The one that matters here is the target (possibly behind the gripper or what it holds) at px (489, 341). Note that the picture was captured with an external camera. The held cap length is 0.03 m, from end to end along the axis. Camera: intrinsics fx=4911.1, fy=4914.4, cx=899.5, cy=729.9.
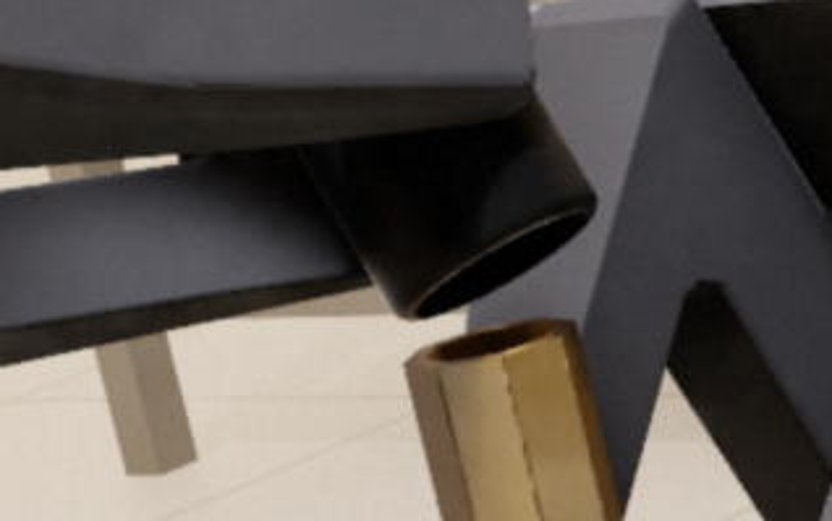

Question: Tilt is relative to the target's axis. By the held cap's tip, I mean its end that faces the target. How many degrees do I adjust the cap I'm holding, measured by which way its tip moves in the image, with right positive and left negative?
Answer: -17.0°

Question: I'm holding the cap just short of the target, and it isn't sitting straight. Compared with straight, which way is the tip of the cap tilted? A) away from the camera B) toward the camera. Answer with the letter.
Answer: B

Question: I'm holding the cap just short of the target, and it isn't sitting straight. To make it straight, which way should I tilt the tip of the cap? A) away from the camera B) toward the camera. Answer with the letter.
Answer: A

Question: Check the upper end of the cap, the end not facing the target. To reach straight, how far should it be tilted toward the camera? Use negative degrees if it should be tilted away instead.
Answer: 21.0°

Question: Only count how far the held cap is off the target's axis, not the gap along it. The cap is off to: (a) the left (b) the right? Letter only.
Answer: b

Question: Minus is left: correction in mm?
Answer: -2 mm

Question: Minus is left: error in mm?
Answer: 2 mm
